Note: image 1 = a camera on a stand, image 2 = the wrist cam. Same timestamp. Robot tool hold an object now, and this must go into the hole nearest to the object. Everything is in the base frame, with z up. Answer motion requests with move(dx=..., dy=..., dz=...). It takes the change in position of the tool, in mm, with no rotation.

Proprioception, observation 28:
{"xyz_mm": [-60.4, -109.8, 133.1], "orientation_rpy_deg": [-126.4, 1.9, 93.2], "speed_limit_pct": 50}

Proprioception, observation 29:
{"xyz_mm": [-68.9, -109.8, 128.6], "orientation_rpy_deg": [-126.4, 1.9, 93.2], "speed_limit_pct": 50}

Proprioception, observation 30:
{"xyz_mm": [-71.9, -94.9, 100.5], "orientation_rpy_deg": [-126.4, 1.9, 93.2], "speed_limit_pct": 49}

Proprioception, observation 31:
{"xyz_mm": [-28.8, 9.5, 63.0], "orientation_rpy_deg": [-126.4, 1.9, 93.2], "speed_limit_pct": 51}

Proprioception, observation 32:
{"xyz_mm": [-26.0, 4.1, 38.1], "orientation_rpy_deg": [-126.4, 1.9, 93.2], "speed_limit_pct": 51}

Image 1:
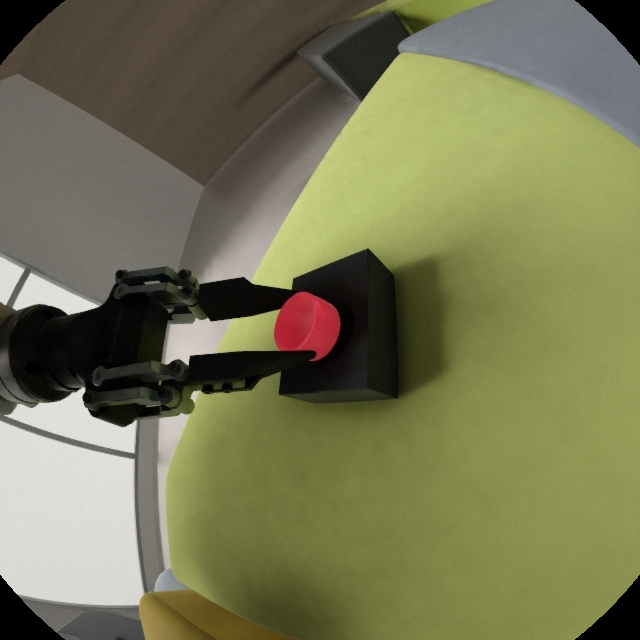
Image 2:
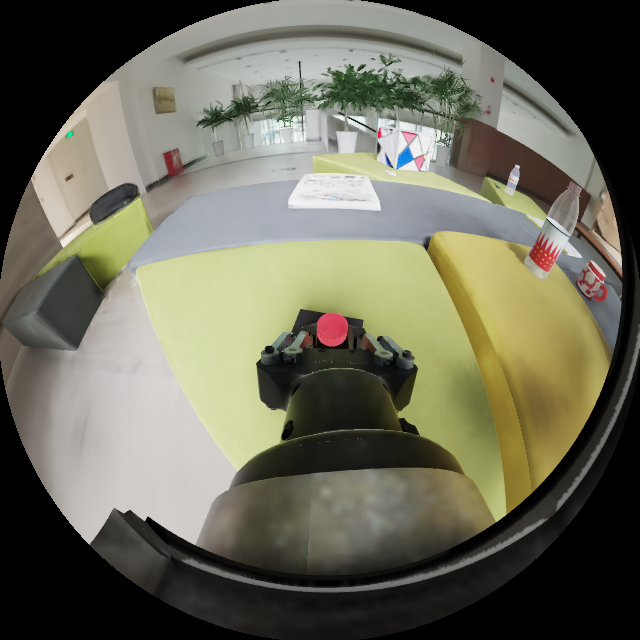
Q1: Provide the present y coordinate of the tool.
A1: 4.1 mm
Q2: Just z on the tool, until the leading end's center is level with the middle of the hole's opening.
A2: move(dx=0.0, dy=0.0, dz=-1.4)
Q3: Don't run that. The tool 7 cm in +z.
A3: move(dx=0.0, dy=0.0, dz=70.0)
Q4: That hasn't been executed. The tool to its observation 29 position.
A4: move(dx=-42.9, dy=-113.9, dz=90.5)
